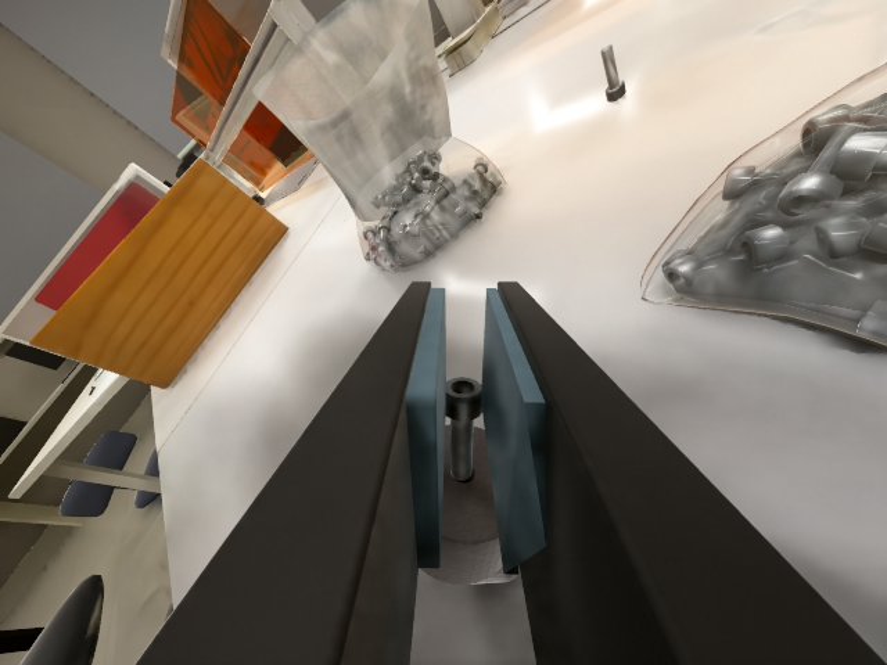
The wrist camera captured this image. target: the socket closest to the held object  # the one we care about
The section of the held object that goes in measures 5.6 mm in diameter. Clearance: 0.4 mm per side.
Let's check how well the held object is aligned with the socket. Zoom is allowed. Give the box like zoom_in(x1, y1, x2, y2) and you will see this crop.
zoom_in(390, 370, 540, 520)
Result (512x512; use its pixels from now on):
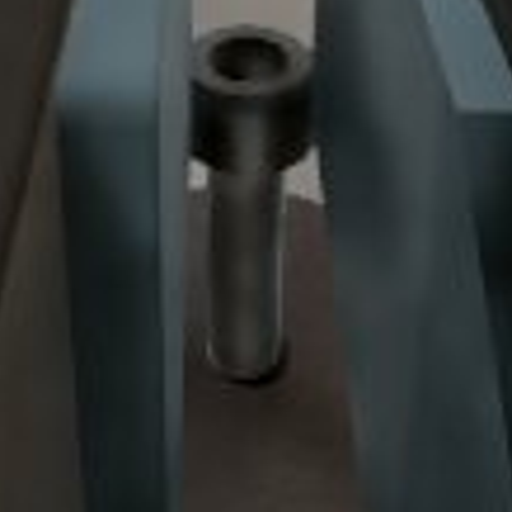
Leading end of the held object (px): [242, 352]
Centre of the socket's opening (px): [249, 350]
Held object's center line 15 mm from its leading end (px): [245, 192]
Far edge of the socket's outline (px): [254, 316]
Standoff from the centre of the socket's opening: 2.6 mm
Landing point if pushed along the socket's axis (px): [239, 373]
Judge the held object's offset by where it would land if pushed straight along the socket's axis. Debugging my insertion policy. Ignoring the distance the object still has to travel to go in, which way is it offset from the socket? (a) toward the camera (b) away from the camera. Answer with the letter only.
a
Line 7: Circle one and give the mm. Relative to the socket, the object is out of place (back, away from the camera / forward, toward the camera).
Forward, toward the camera, 2.2 mm
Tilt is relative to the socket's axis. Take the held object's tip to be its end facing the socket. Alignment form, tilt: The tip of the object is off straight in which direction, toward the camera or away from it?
The tip is off straight by 6° toward the camera.
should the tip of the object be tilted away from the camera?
yes
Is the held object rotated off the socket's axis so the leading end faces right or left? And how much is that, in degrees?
5 deg right
